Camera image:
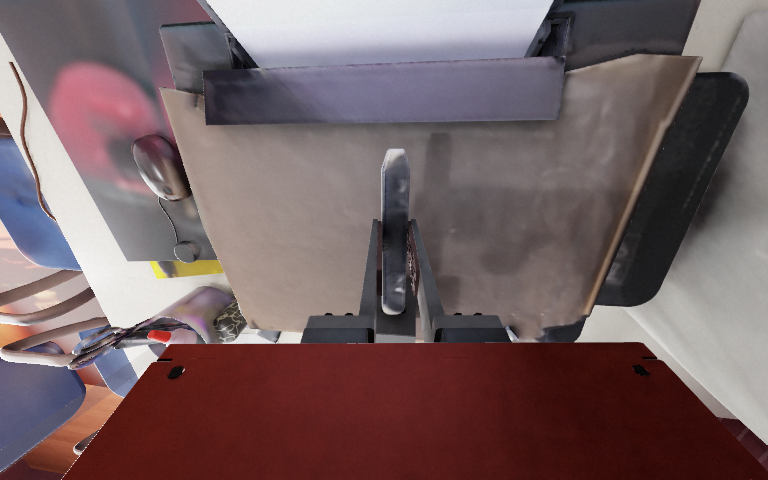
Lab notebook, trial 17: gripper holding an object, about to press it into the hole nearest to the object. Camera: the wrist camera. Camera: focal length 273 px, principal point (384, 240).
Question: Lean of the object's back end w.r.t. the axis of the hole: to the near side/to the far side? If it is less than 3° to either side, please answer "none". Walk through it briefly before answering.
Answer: Leading end at (393, 311)
50 mm back along its center line: (394, 256)
If it were straight, that would be at (392, 256)
The difference has a component of 0.1 px to the near side
At about 0.64 px/mm, that's 0.1 / 0.64 = 0.2 mm
Its back end leans asin(0.2 / 50) = 0° that way
Answer: none

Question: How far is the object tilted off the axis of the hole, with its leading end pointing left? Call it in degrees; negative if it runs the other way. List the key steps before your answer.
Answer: Leading end at (393, 311)
50 mm back along its center line: (394, 256)
If it were straight, that would be at (392, 256)
The difference has a component of 1.1 px right
At about 1.38 px/mm, that's 1.1 / 1.38 = 0.8 mm
Its back end leans asin(0.8 / 50) = 1° that way, so its leading end points left
Answer: +1

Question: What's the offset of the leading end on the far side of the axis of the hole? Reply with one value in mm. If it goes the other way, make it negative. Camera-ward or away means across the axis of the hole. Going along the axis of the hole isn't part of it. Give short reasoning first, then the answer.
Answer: Leading end at (393, 311), hole at (393, 307)
Gap along the axis ≈ 2.6 mm
Pushed straight in, it lands at (393, 314)
Its miss has a component of 6.7 px to the near side
Scale that way ≈ 0.79 px/mm
Offset = 6.7 / 0.79 = 8.5 mm
Answer: -8.5

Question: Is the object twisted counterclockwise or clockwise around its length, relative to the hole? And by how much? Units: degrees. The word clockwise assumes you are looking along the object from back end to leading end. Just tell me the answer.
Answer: 8° counterclockwise

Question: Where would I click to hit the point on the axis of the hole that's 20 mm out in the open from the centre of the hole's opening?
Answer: (393, 287)

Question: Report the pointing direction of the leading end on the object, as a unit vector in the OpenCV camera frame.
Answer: [0.00, 0.91, 0.41]

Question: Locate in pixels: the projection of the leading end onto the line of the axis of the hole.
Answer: (393, 305)
